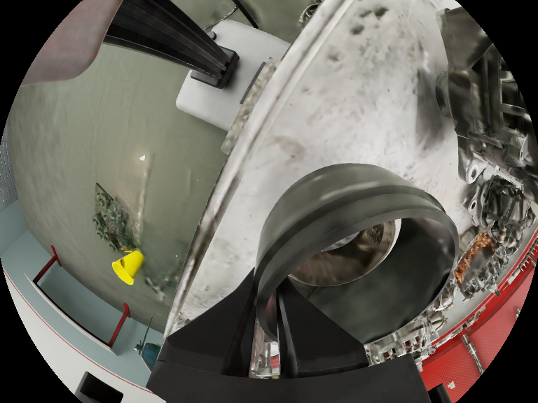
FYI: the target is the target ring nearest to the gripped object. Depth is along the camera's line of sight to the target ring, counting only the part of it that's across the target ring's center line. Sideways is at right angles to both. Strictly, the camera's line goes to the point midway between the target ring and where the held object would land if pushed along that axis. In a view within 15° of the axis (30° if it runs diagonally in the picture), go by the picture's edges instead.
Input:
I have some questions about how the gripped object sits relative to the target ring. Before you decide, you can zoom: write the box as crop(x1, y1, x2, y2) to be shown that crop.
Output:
crop(140, 60, 430, 350)
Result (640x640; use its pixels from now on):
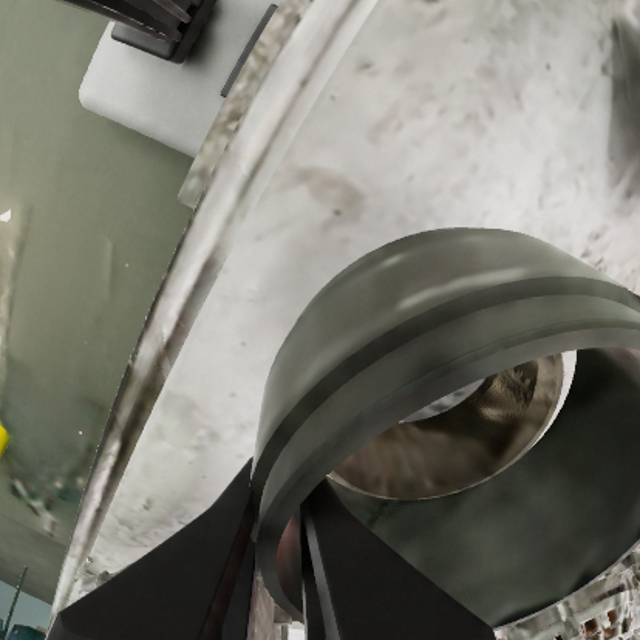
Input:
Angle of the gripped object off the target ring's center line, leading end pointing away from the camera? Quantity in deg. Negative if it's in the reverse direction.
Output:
4
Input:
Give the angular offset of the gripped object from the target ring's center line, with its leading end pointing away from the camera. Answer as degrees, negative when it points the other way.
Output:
4
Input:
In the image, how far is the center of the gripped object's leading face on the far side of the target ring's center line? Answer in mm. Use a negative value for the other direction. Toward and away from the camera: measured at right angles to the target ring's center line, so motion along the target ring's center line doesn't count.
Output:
-26
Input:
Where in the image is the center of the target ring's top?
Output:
(444, 420)
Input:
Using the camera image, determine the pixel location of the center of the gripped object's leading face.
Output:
(444, 396)
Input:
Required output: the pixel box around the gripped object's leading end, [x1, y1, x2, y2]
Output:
[274, 227, 586, 506]
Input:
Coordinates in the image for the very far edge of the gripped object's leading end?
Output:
(480, 490)
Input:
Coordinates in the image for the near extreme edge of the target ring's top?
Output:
(395, 311)
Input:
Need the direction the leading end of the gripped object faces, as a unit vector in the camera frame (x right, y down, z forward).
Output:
[0.04, -0.40, 0.91]
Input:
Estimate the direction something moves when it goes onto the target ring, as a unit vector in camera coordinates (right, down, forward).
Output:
[0.03, -0.46, 0.89]
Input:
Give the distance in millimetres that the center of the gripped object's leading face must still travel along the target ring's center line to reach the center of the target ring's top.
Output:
14 mm
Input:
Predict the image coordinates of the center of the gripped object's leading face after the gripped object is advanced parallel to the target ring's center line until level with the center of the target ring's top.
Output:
(433, 372)
